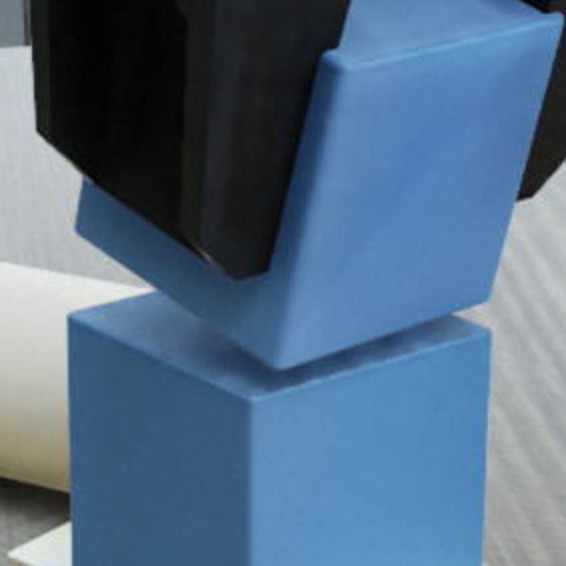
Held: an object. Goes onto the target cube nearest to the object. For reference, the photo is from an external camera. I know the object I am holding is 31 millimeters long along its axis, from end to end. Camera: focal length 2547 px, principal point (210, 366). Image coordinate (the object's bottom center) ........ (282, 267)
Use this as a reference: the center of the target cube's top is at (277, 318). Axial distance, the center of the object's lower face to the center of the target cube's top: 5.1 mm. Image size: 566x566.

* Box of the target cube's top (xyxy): [61, 251, 497, 396]
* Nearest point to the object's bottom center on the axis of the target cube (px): (277, 268)
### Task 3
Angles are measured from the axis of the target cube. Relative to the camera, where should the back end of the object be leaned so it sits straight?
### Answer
Away from the camera
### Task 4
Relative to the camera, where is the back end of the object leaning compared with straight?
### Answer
Toward the camera
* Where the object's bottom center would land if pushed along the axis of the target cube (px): (282, 317)
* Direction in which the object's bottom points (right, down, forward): [-0.18, 0.85, 0.50]
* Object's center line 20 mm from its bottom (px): (322, 82)
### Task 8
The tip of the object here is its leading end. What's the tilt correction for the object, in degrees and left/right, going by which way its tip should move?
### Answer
11° right
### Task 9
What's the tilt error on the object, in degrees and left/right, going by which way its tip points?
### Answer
11° left
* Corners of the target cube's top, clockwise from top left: (61, 312), (299, 251), (497, 324), (250, 396)
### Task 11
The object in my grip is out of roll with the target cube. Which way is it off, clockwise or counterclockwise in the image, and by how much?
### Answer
Counterclockwise, by 6°.
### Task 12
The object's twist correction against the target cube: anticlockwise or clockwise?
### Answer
The twist correction is clockwise.
